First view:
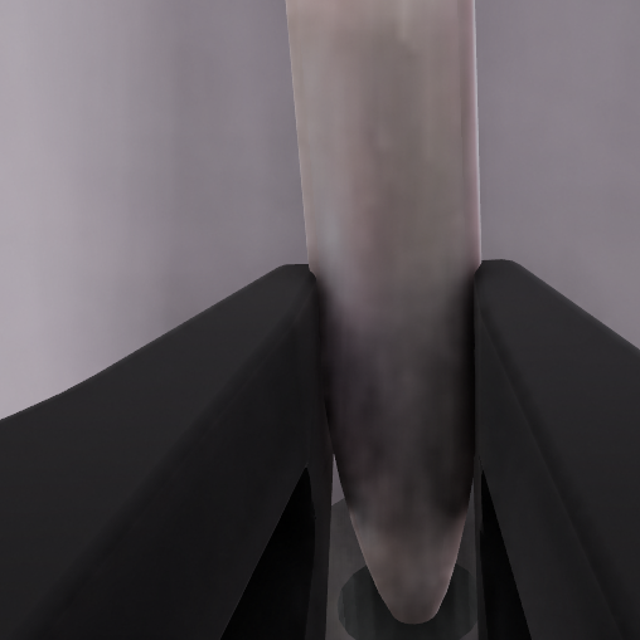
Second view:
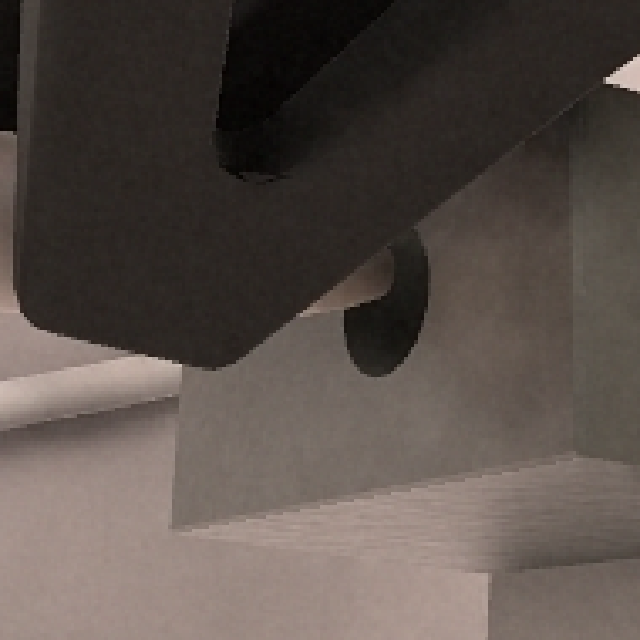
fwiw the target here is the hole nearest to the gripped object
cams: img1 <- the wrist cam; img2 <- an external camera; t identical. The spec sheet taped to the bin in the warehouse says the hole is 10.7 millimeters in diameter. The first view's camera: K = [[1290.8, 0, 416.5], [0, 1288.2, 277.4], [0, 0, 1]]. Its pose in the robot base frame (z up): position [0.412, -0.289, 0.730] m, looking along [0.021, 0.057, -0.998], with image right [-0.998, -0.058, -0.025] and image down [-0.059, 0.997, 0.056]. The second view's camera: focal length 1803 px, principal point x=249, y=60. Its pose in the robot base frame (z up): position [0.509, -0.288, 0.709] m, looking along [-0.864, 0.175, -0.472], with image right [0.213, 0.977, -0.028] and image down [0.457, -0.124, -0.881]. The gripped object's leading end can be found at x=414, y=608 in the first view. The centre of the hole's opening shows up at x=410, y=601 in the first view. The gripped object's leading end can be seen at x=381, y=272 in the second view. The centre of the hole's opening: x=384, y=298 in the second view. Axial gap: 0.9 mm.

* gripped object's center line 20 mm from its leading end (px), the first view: x=400, y=365
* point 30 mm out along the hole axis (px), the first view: x=387, y=240
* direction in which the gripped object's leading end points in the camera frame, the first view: [0.04, 0.91, 0.41]
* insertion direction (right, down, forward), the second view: [0.87, 0.23, 0.43]
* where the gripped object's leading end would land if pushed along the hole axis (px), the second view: x=393, y=274
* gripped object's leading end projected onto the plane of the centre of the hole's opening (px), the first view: x=415, y=618
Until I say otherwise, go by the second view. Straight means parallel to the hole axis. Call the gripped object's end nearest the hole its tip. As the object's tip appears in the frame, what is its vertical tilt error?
Tip tilted up
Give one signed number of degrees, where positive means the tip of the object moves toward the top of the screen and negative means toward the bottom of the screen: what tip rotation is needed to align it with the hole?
-3.6
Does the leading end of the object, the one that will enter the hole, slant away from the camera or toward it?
toward
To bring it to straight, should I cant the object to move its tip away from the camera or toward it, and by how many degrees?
Tip away from the camera, 1.8°
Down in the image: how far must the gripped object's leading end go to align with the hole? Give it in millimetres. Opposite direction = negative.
1.7
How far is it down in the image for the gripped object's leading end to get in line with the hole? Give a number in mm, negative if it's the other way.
1.7
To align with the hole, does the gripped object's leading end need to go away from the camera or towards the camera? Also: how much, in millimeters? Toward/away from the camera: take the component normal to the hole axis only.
0.5 mm away
